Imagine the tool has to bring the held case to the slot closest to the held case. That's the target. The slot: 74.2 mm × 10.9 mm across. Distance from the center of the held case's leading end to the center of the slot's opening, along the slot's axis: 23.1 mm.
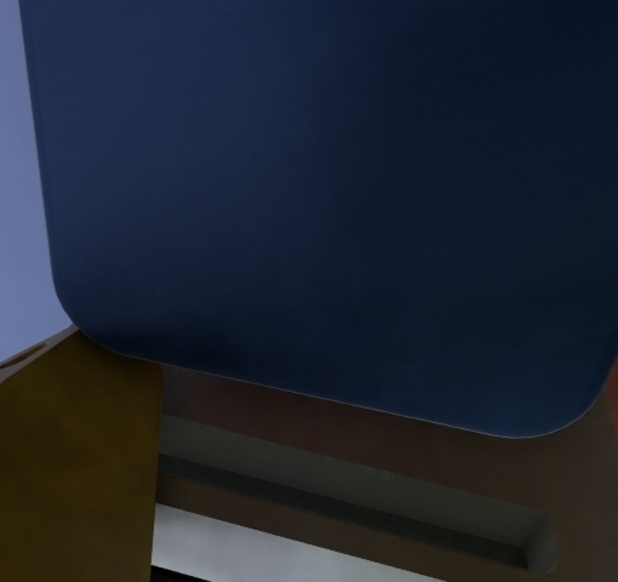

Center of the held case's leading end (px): [310, 380]
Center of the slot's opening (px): [332, 486]
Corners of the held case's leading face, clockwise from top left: [124, 320], [523, 404], [531, 452], [91, 355]
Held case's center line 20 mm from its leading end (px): [327, 256]
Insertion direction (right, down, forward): [-0.11, 0.74, 0.66]
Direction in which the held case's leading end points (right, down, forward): [-0.12, 0.86, 0.49]
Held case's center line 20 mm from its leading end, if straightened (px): [326, 274]
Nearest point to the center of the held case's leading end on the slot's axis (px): [352, 400]
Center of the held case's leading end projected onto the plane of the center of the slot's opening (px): [297, 467]

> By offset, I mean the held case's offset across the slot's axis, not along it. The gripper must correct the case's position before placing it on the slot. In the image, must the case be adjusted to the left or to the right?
To the right

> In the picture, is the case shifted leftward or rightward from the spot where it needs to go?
It's shifted leftward.

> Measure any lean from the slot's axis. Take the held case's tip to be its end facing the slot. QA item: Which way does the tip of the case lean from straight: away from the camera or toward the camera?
The tip leans 11.9° toward the camera.

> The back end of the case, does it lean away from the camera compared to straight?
Yes

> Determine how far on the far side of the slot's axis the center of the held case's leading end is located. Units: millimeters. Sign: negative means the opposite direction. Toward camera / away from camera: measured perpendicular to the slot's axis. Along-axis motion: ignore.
2

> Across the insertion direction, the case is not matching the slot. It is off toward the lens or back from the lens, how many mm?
Back from the lens, 2 mm.
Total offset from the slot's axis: 7 mm
